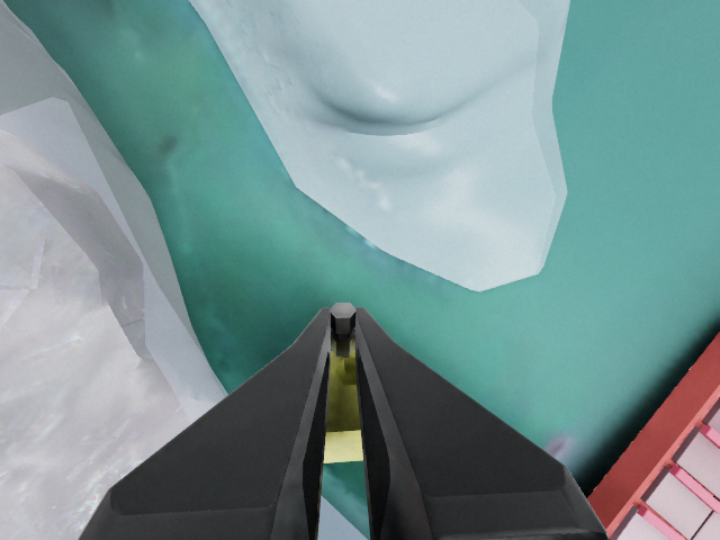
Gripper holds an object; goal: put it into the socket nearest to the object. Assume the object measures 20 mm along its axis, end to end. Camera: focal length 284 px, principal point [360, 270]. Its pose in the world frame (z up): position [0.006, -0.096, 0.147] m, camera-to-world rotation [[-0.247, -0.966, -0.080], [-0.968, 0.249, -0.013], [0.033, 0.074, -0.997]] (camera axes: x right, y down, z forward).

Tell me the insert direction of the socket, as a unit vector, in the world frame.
[-0.81, 0.16, -0.57]

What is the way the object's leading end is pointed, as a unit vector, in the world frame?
[-0.86, 0.24, -0.45]

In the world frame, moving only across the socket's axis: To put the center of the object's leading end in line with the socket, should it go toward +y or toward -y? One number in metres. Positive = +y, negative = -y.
-0.0025

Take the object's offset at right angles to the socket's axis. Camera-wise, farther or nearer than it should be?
Farther

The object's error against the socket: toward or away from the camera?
Away

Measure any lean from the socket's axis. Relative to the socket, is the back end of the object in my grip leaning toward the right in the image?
Yes

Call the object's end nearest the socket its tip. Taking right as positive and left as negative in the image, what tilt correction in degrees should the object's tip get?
4°

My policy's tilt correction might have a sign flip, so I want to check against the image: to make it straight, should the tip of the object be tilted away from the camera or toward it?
The tip should be tilted away from the camera.
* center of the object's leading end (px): [342, 348]
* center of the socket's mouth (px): [352, 370]
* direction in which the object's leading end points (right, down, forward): [-0.04, 0.86, 0.51]
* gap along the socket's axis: 0.0053 m
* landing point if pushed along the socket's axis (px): [343, 356]
